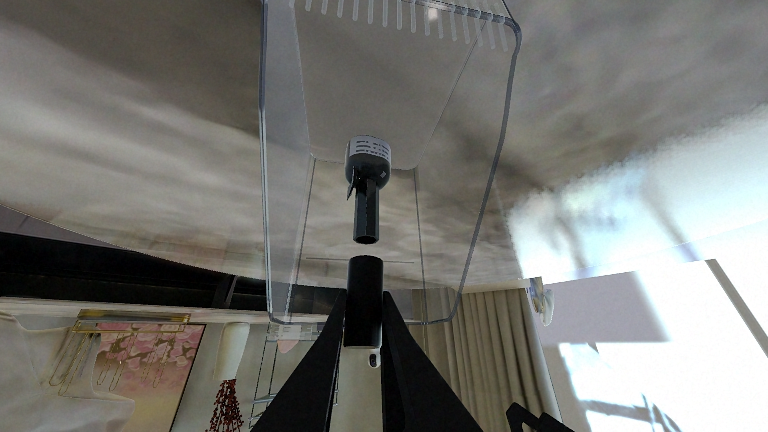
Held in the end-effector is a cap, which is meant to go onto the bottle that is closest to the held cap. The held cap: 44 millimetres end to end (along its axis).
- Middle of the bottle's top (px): [366, 240]
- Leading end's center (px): [366, 262]
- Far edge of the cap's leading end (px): [365, 268]
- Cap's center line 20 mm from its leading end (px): [364, 297]
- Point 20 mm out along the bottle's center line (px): [365, 272]
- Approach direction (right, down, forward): [-0.01, -0.89, 0.46]
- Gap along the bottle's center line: 14.1 mm
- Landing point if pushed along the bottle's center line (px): [366, 239]

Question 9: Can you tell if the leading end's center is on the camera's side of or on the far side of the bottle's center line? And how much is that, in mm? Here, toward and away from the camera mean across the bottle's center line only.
0.4 mm to the camera's side
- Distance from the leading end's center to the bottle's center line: 0.5 mm
